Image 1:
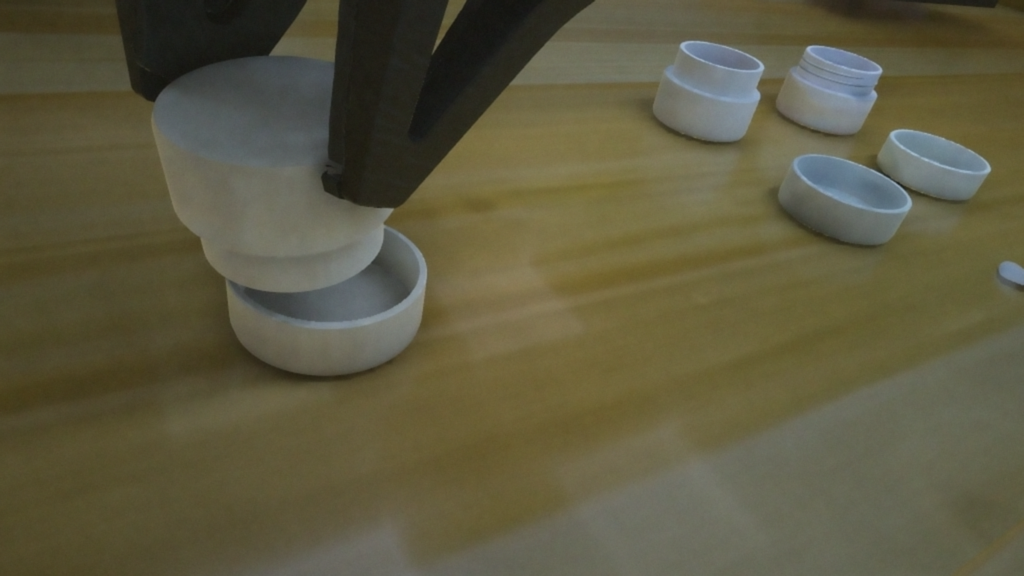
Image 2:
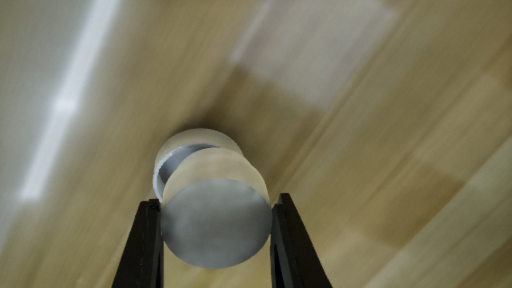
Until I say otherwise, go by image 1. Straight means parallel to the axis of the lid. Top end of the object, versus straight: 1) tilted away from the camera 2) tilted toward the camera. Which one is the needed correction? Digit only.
1

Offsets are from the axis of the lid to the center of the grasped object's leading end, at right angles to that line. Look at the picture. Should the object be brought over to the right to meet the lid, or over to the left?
right

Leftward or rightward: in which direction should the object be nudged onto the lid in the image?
Rightward

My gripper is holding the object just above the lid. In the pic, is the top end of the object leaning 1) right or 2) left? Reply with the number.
2

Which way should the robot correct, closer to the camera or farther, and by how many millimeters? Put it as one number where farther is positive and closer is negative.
-2 mm

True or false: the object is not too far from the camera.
False

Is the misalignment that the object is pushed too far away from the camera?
Yes
